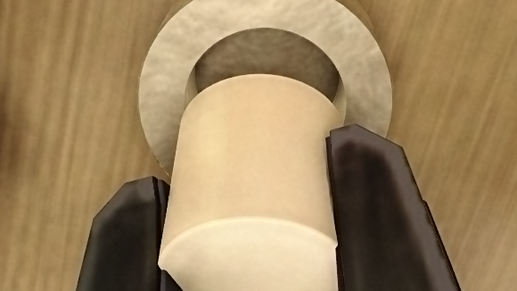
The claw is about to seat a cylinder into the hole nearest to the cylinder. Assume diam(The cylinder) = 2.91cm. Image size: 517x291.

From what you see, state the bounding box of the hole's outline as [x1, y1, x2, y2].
[184, 28, 346, 179]
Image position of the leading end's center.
(261, 135)
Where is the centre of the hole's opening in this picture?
(264, 107)
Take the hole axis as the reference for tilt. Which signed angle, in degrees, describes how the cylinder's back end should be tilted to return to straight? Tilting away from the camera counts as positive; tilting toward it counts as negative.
-22.0°
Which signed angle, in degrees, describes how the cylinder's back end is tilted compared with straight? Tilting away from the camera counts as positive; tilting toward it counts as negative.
+22.0°
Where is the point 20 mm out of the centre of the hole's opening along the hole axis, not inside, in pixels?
(261, 152)
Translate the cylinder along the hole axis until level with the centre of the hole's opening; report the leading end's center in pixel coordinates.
(263, 117)
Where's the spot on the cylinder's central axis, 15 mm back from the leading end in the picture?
(259, 201)
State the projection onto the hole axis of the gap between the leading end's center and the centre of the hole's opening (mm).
8.3
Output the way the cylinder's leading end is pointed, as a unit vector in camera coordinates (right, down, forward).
[0.03, -0.71, 0.71]
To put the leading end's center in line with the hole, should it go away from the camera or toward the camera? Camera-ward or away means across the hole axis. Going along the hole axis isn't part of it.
Toward
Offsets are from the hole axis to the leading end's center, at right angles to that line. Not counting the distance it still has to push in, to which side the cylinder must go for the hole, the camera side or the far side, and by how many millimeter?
To the camera side, 2.2 mm.
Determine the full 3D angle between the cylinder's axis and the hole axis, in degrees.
22.0
